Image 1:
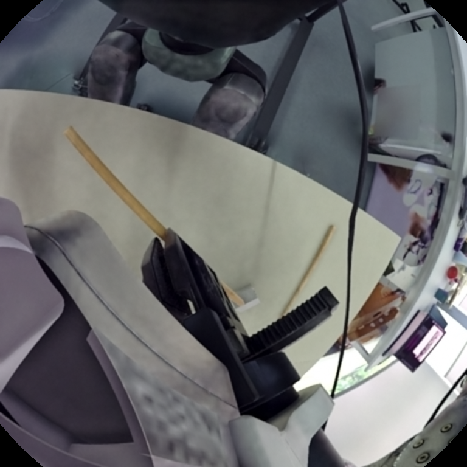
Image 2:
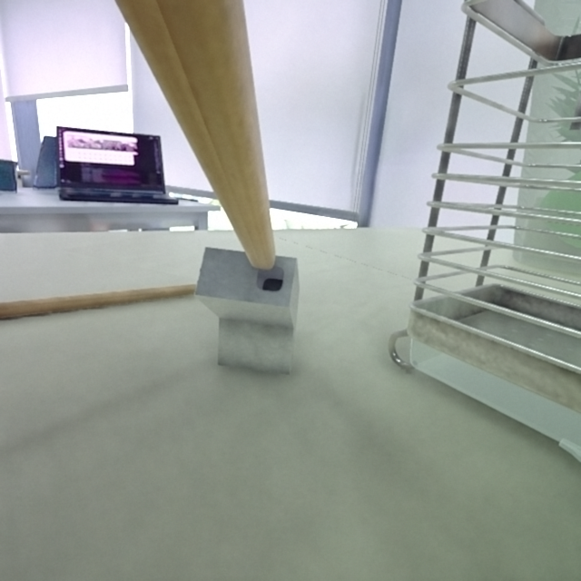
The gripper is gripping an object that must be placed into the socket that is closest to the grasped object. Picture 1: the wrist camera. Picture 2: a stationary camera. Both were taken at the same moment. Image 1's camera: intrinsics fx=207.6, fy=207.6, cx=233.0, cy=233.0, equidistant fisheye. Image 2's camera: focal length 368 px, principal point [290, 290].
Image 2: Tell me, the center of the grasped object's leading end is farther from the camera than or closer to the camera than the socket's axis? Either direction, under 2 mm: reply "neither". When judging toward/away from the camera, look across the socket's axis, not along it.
Farther
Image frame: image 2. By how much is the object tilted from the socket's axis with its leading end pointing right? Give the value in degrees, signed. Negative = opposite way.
0
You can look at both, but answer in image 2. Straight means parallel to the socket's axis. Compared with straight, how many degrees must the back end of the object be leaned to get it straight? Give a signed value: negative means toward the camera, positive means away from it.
+10°
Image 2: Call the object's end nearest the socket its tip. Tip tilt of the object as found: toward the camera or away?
As found, the tip is tilted 10° away from the camera.
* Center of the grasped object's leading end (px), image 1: [241, 303]
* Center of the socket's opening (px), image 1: [238, 300]
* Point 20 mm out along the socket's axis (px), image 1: [234, 297]
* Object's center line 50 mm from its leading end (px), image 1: [226, 290]
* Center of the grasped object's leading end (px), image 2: [263, 258]
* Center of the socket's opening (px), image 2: [270, 278]
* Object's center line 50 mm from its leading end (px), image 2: [247, 204]
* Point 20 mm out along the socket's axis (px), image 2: [262, 255]
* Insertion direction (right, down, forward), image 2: [0.05, 0.28, 0.96]
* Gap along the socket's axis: 2.8 mm
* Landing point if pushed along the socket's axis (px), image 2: [264, 261]
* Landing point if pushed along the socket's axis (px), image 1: [241, 303]
